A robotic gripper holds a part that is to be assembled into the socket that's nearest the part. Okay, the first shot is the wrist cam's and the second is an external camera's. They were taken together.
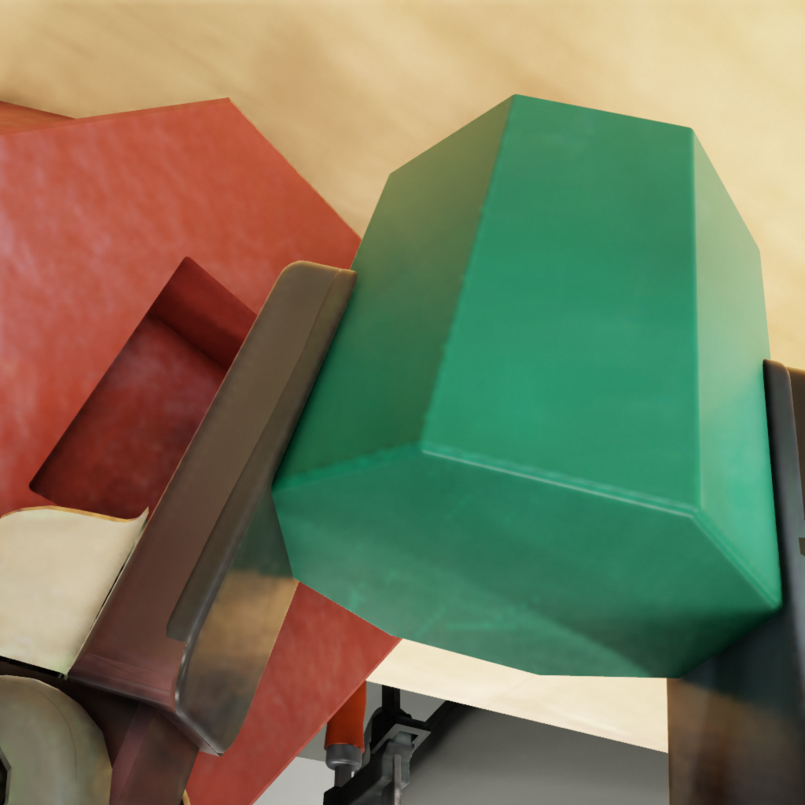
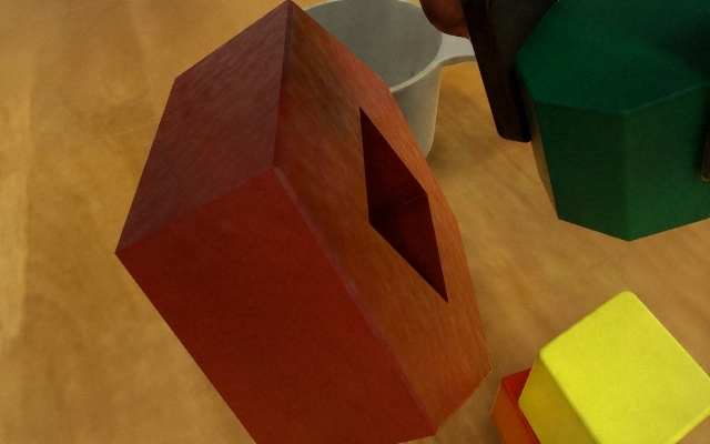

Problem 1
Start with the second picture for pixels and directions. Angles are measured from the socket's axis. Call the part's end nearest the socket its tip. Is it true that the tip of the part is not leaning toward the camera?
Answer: No
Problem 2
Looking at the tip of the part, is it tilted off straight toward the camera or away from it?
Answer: Toward
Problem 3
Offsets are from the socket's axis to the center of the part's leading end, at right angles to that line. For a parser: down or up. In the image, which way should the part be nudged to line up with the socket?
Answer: down
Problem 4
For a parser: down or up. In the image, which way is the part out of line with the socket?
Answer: up
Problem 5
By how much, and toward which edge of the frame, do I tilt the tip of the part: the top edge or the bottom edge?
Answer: 4° toward the bottom edge
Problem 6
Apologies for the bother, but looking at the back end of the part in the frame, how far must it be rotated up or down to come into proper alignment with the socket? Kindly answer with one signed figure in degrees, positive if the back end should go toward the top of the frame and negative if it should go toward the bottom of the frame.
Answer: +4°
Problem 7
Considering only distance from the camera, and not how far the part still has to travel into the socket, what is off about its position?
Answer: It is too close to the camera
